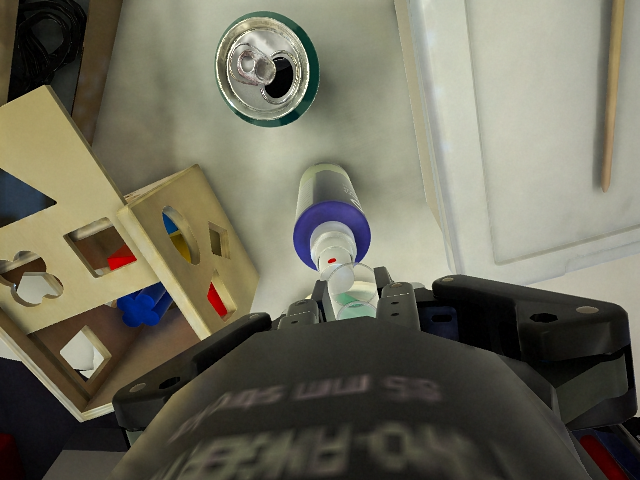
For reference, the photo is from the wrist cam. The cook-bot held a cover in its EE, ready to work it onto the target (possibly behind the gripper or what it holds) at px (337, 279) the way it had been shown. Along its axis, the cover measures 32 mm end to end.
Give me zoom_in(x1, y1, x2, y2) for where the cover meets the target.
zoom_in(290, 220, 410, 340)
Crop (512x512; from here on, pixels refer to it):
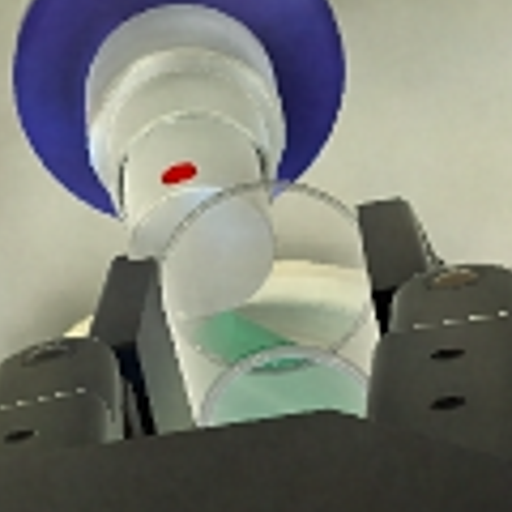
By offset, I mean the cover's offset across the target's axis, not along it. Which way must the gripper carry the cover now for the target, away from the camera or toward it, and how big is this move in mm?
Toward the camera, 4 mm.
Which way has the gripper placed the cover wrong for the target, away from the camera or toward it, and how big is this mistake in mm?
Away from the camera, 4 mm.
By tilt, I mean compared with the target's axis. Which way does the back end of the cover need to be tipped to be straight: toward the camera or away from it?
The back end needs to be tipped away from the camera.
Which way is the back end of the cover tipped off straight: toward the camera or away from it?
The back end is tipped toward the camera.
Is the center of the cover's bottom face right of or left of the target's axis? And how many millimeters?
7 mm right
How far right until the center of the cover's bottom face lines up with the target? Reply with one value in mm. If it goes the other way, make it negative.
-7
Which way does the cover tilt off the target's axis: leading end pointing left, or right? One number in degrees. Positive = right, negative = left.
+1
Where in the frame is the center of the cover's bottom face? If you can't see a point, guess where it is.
(268, 277)
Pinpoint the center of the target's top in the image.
(202, 254)
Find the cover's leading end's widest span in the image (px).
218
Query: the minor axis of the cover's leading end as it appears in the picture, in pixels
191
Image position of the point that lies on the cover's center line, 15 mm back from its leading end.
(279, 344)
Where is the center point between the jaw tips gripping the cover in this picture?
(279, 313)
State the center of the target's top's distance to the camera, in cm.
17.9 cm
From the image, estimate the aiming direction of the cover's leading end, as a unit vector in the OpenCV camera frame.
[0.01, -0.36, 0.93]
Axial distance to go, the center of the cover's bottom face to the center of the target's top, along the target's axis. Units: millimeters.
1 mm
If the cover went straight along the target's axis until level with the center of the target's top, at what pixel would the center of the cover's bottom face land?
(268, 274)
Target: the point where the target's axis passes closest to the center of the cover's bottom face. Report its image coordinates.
(203, 257)
